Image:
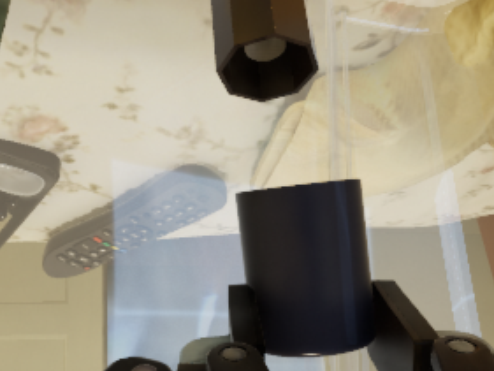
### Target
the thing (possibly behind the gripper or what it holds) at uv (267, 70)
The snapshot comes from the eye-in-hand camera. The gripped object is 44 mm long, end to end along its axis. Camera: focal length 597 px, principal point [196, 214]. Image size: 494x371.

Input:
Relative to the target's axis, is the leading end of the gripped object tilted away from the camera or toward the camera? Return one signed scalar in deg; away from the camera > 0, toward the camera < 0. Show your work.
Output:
If it were straight, the gripped object would be seen about 62° from end-on
It's seen about 89° from end-on
Its tail end leans 89 - 62 = 27° away from the camera, so its leading end points toward the camera
So: -27
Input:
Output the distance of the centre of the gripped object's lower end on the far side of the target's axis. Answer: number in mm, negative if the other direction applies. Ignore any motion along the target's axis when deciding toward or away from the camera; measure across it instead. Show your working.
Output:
Leading end at [296, 186], target at [267, 70]
Gap along the axis ≈ 30.2 mm
Pushed straight on, it lands at [284, 98]
Its miss has a component of 30.4 px away from the camera
Scale that way ≈ 2.16 px/mm
Offset = 30.4 / 2.16 = 14.1 mm
So: 14.1
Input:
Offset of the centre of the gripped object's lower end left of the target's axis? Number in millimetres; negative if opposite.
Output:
-3.7
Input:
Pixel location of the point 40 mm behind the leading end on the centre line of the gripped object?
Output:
[312, 329]
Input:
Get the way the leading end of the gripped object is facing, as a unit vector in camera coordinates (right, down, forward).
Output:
[-0.11, -0.99, -0.01]
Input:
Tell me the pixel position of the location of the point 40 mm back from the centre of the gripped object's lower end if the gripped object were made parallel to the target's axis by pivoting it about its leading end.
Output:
[316, 327]
